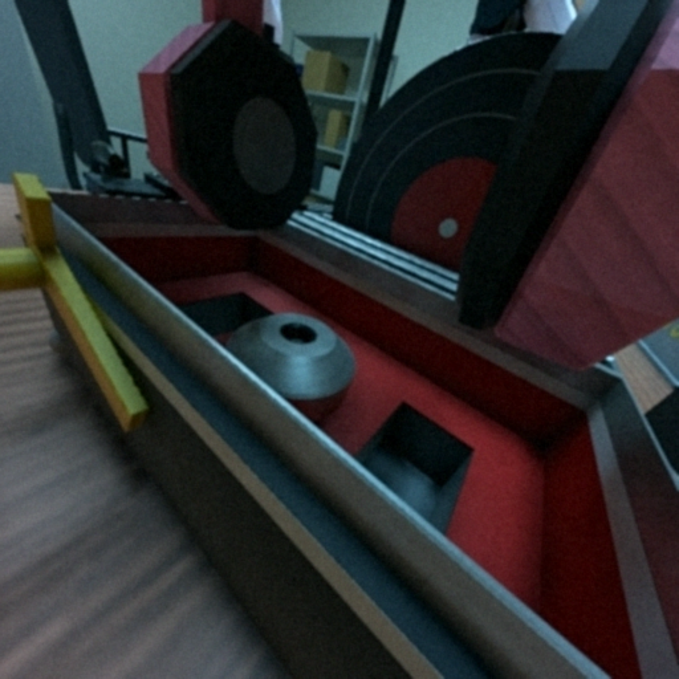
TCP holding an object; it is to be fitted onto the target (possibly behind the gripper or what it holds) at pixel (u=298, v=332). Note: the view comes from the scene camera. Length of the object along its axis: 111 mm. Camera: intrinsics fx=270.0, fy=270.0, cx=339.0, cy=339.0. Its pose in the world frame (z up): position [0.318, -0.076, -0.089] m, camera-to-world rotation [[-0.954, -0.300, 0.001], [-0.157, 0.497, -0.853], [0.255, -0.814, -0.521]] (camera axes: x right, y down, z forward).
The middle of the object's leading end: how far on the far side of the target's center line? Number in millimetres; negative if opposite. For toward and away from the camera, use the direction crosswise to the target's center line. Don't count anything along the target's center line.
6.7
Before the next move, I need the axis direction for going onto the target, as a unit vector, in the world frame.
[0.00, 0.00, -1.00]
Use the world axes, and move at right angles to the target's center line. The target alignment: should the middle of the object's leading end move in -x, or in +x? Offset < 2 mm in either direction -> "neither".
+x
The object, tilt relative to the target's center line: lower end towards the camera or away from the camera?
Towards
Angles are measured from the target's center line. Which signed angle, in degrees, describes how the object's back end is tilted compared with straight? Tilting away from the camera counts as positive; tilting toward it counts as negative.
+2.0°
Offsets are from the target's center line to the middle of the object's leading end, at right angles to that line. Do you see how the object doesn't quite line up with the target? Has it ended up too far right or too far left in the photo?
It's ended up too far right.
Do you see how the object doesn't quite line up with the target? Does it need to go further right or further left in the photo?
It needs to go further left.
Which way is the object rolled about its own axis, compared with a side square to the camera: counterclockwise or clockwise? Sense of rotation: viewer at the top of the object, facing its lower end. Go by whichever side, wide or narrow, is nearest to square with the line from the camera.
Clockwise
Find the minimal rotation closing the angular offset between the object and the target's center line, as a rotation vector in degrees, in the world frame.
[-1, -4, 0]
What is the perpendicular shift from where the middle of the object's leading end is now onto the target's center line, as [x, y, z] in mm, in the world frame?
[6.3, 7.6, 0.0]
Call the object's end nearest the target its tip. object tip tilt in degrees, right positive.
4.1
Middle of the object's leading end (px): (342, 262)
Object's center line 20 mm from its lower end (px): (359, 176)
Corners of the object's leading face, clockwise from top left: (193, 215), (248, 216), (576, 336), (585, 378)
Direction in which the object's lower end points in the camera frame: [-0.19, 0.85, 0.50]
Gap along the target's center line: 20.9 mm
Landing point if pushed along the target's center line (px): (325, 327)
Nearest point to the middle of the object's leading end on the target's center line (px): (313, 262)
